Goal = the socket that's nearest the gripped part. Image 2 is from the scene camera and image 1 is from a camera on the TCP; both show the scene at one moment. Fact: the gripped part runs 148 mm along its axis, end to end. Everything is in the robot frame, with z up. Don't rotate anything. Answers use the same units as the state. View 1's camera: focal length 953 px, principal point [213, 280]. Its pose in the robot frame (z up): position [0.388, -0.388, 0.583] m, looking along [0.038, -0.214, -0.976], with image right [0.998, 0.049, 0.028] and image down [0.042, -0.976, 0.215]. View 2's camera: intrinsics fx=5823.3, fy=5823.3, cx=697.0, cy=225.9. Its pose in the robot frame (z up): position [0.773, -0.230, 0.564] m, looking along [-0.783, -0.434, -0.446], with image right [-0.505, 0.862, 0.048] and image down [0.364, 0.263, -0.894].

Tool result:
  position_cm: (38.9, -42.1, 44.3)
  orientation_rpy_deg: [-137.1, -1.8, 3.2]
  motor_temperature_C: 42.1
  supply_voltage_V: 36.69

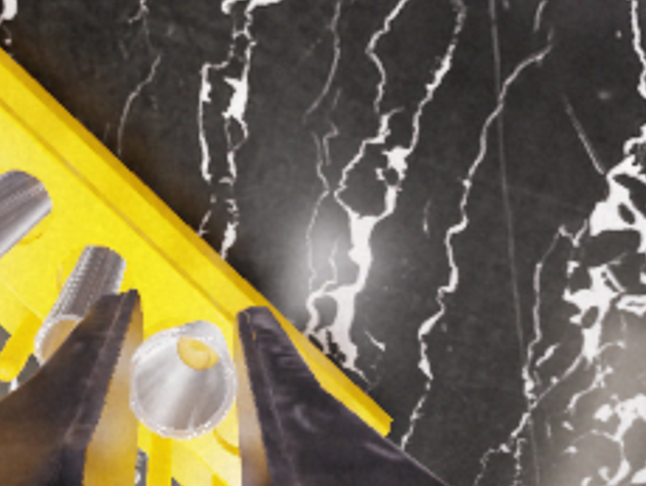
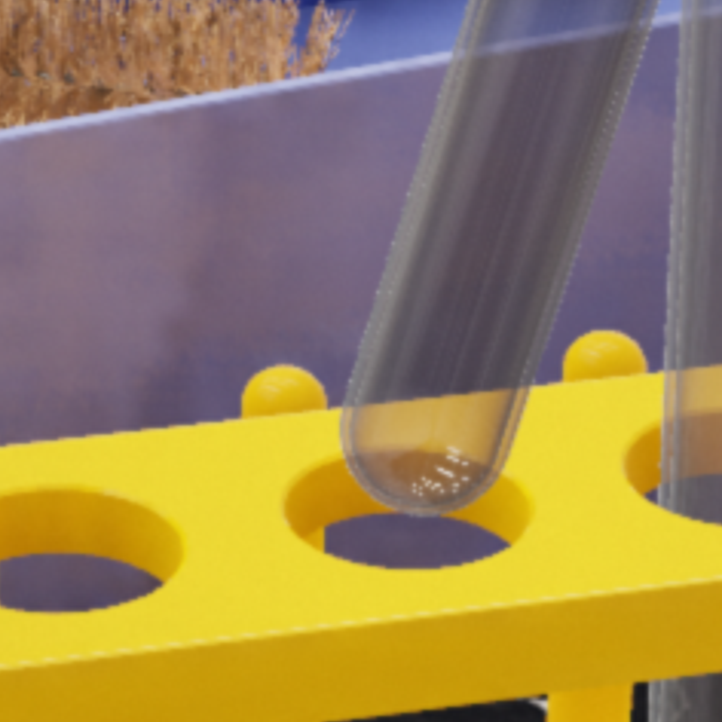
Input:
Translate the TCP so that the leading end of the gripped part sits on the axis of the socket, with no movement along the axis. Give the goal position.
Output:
(38.1, -42.5, 44.3)
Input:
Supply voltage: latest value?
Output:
36.69 V
